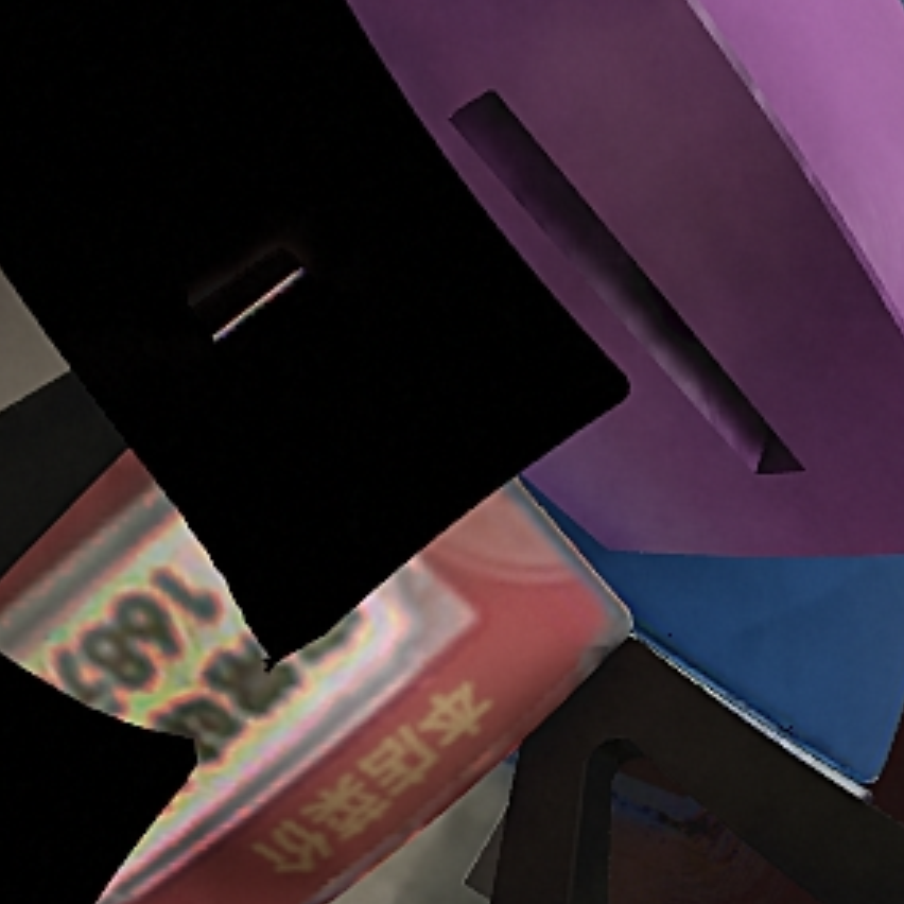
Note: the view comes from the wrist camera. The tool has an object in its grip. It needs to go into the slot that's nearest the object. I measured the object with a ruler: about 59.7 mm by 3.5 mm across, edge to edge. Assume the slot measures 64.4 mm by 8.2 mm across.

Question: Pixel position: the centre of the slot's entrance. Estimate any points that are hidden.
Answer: [650, 319]
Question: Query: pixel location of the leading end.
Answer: [503, 464]
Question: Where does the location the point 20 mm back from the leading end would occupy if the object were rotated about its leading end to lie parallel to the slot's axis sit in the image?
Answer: [410, 620]
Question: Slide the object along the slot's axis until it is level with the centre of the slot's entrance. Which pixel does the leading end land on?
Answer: [584, 322]
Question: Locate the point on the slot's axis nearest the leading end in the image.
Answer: [572, 472]
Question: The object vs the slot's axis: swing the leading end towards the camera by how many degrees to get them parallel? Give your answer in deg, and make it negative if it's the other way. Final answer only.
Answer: -10
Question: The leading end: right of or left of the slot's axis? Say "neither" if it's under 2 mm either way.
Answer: Left
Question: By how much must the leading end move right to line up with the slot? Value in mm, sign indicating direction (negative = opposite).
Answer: 7
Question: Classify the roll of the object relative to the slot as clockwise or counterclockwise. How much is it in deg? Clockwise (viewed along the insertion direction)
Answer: 2 degrees clockwise
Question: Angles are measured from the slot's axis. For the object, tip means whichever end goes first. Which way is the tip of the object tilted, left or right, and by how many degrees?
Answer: Right, 17 degrees
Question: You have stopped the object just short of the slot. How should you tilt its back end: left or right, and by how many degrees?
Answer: Right, 17°
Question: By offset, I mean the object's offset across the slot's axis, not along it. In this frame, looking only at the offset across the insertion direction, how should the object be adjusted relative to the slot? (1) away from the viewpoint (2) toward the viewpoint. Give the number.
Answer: 2
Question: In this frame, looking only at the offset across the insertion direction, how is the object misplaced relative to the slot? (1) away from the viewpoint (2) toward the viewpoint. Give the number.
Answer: 1
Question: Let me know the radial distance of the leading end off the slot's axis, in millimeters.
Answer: 10
